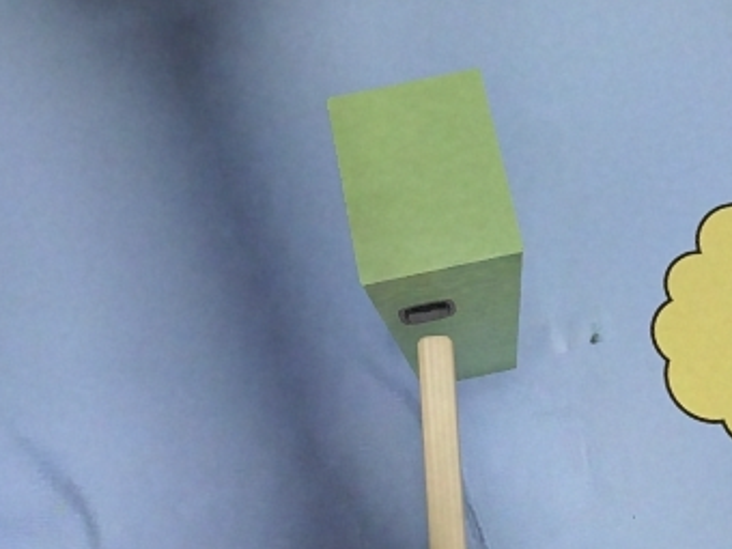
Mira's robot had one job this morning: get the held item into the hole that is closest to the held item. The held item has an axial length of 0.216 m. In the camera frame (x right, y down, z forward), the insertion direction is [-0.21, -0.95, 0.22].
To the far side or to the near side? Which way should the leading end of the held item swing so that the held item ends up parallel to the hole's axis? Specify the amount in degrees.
4° to the far side

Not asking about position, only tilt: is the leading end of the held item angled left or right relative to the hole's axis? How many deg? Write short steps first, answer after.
Leading end at x=435, y=339
30 mm back along its center line: x=445, y=506
If it were straight, that would be at x=468, y=502
The difference has a component of 23.7 px left
At about 5.77 px/mm, that's 23.7 / 5.77 = 4.1 mm
Its tail end leans asin(4.1 / 30) = 8° that way, so its leading end points right
So: 8° right

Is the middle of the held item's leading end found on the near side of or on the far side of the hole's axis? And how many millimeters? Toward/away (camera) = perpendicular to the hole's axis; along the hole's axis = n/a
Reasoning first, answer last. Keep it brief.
Leading end at x=435, y=339, hole at x=427, y=312
Gap along the axis ≈ 6.5 mm
Pushed straight in, it lands at x=428, y=306
Its miss has a component of 6.2 px to the near side
Scale that way ≈ 1.83 px/mm
Offset = 6.2 / 1.83 = 3.4 mm
So: 3.4 mm to the near side
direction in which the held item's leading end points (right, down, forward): [-0.07, -0.99, 0.16]
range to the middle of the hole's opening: 12.7 cm
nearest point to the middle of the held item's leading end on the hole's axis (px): x=434, y=345
